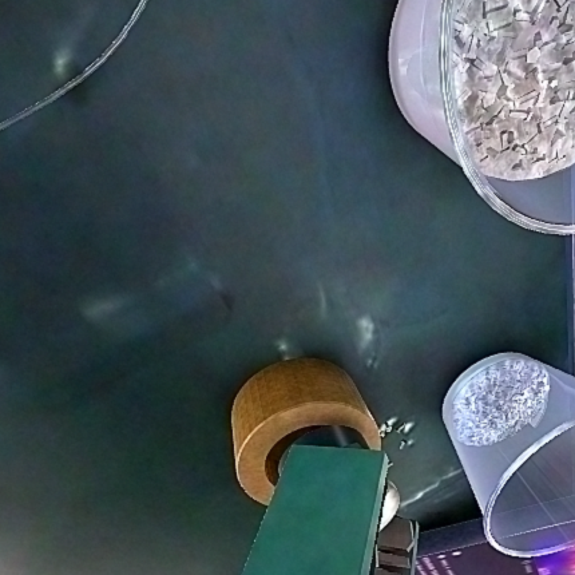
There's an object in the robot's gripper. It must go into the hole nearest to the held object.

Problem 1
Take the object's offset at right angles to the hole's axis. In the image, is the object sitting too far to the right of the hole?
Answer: Yes
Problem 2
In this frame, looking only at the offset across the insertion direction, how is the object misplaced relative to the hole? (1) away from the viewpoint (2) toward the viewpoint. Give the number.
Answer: 2
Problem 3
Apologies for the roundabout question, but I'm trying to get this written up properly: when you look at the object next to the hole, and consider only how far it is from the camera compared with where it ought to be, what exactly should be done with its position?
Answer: Move it farther from the camera
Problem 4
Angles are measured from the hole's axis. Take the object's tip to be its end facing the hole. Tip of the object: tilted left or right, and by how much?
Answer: Left by 3°
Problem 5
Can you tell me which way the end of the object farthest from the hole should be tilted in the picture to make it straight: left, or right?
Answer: Left
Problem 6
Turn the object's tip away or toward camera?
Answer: away
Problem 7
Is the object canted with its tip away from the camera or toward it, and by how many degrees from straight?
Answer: Tip toward the camera, 5°
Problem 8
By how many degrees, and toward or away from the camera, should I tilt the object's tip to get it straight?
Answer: 5 degrees, away from the camera.
